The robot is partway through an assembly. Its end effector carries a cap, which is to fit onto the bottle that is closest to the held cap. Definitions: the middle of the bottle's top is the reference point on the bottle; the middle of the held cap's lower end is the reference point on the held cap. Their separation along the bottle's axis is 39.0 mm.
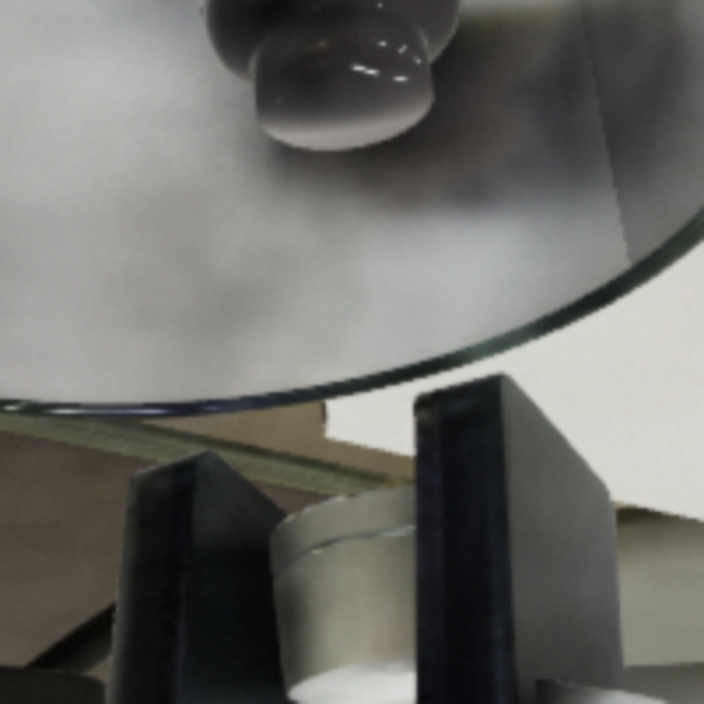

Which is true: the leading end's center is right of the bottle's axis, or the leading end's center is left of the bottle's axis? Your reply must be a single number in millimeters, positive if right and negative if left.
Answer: 0.0
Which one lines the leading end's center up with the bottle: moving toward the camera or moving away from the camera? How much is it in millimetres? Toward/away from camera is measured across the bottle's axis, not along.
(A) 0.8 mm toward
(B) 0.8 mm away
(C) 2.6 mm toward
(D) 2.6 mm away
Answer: C
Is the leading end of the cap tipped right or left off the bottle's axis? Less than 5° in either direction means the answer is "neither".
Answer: neither
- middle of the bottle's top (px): [344, 104]
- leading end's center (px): [398, 527]
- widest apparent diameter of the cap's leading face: 262 px
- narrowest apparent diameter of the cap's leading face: 78 px
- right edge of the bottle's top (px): [434, 92]
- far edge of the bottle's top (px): [350, 148]
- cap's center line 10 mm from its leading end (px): [412, 645]
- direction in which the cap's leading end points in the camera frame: [-0.08, -0.92, 0.39]
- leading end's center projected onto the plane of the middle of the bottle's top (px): [346, 119]
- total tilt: 0.9°
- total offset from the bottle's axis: 2.6 mm
